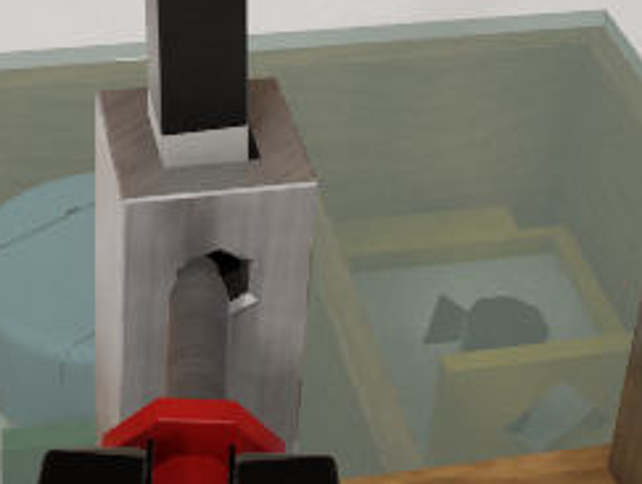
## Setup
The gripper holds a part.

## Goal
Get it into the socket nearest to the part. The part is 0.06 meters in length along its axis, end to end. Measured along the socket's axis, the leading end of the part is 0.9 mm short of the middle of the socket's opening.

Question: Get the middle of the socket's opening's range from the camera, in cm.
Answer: 18.6 cm

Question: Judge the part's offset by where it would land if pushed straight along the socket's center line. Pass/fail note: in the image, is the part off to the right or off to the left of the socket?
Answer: Off to the left

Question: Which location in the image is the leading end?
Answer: (200, 267)

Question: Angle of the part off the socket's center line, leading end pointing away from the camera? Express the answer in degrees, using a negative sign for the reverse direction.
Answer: 2.8

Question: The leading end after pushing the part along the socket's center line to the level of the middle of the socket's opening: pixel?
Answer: (198, 261)

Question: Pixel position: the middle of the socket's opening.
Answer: (217, 285)

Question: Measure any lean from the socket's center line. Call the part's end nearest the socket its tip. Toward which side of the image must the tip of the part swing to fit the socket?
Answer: Left

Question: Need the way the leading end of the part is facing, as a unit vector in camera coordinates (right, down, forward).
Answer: [-0.03, -0.51, 0.86]

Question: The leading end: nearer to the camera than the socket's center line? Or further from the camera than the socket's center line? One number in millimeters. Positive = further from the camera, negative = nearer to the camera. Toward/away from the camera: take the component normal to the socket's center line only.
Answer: -4

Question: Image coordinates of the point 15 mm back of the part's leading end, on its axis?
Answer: (196, 369)
